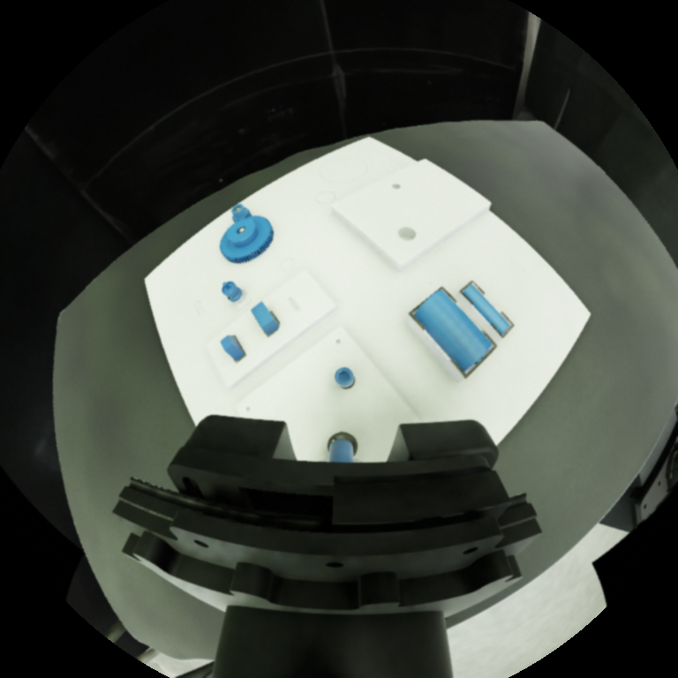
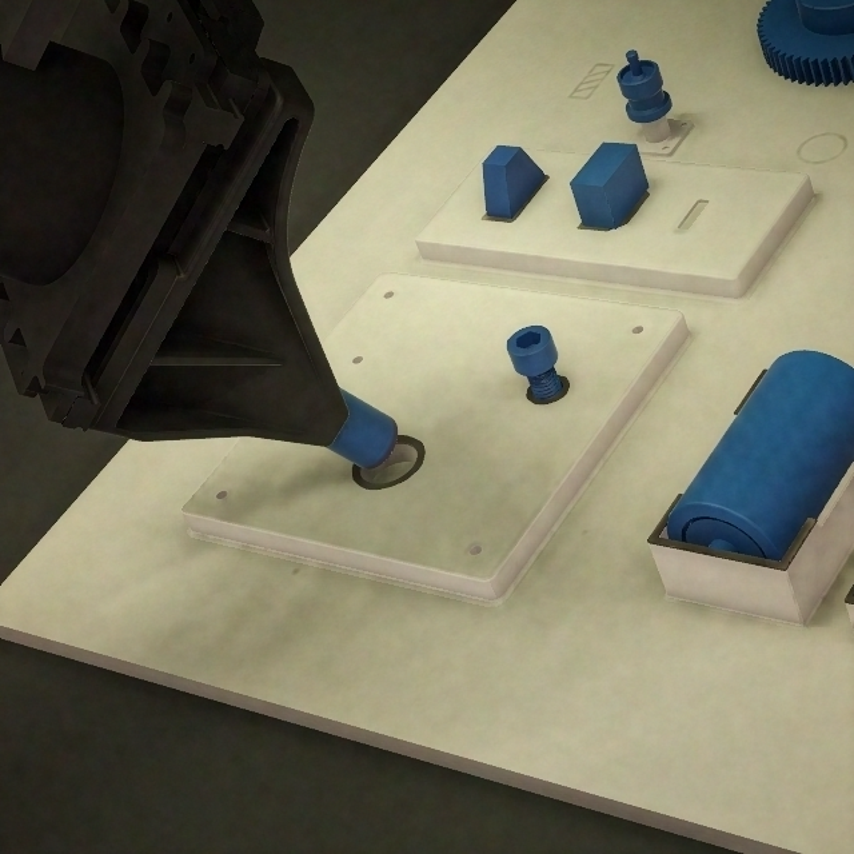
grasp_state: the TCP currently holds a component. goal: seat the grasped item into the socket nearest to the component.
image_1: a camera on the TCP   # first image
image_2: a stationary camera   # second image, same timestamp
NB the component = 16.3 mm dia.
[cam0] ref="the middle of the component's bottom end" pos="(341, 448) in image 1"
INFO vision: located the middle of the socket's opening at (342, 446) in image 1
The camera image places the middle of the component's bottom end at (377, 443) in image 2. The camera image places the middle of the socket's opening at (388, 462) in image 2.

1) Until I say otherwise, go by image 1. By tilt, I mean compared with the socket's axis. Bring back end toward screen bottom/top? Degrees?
Toward screen top, 27.8°

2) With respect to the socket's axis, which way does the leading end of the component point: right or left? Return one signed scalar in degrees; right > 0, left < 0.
-5.0

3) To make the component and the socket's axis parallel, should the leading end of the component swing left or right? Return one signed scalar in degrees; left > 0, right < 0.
-5.0

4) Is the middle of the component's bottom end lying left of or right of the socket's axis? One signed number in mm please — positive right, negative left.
0
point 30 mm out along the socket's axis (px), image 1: (337, 450)
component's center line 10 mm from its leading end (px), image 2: (352, 428)
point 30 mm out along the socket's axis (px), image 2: (352, 382)
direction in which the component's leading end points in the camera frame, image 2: [0.67, 0.39, 0.63]
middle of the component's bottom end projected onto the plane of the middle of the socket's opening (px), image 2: (386, 462)
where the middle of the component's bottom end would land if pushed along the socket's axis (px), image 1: (342, 447)
